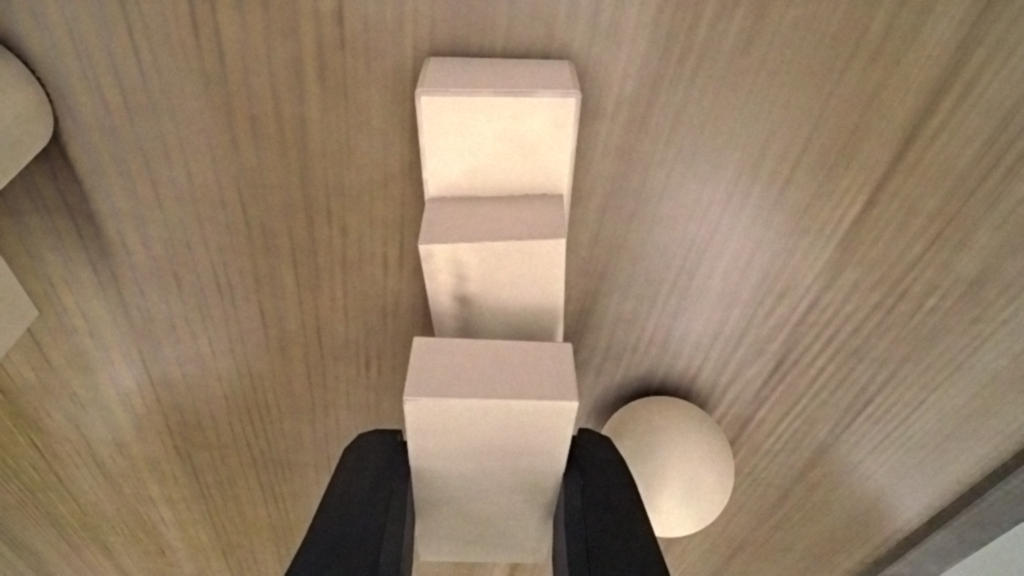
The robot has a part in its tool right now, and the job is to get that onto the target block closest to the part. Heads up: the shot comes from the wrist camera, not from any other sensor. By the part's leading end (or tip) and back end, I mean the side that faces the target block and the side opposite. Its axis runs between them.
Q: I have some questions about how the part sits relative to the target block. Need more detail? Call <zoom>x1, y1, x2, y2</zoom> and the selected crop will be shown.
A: <zoom>310, 156, 730, 576</zoom>
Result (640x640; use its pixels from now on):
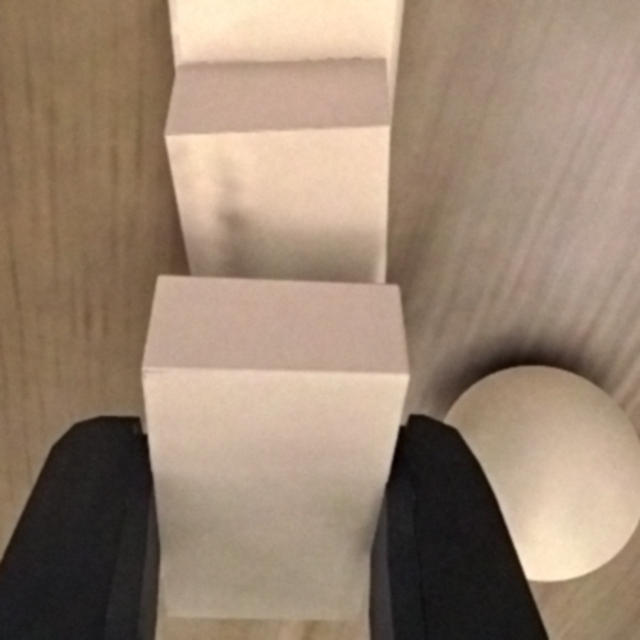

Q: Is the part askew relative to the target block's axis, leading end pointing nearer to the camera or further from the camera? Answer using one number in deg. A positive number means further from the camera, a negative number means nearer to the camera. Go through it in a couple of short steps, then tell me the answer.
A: If it were straight, the part would be seen about 57° from end-on
It's seen about 55° from end-on
Its back end leans 57 - 55 = 2° nearer to the camera, so its leading end points further from the camera
Answer: 2

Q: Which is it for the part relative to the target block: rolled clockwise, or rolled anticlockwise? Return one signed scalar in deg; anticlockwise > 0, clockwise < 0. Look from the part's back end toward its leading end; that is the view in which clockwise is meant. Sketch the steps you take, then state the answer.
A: Across its leading end, its midline runs from (167, 423) to (373, 428)
Matched to the target block, that would run from (168, 429) to (373, 422)
So it's rolled about 6° clockwise
Answer: -6

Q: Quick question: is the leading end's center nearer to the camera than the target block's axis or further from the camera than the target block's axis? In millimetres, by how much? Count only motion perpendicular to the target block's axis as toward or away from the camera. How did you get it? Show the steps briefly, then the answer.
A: Leading end at (271, 426), target block at (289, 291)
Gap along the axis ≈ 13.9 mm
Pushed straight on, it lands at (271, 348)
Its miss has a component of 56.4 px further from the camera
Scale that way ≈ 4.24 px/mm
Offset = 56.4 / 4.24 = 13.3 mm
Answer: 13.3 mm further

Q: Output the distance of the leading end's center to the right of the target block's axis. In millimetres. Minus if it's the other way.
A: -2.7

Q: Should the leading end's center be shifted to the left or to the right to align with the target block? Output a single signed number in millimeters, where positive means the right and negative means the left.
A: 2.7

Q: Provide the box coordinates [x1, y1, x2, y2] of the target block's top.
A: [159, 122, 392, 413]

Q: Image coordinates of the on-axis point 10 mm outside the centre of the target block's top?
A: (289, 347)

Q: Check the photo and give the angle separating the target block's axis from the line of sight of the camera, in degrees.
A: 49

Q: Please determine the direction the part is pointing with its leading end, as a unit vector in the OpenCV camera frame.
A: [-0.01, -0.66, 0.75]

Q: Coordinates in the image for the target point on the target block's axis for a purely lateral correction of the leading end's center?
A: (290, 370)

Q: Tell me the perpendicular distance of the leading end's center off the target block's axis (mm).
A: 13.6
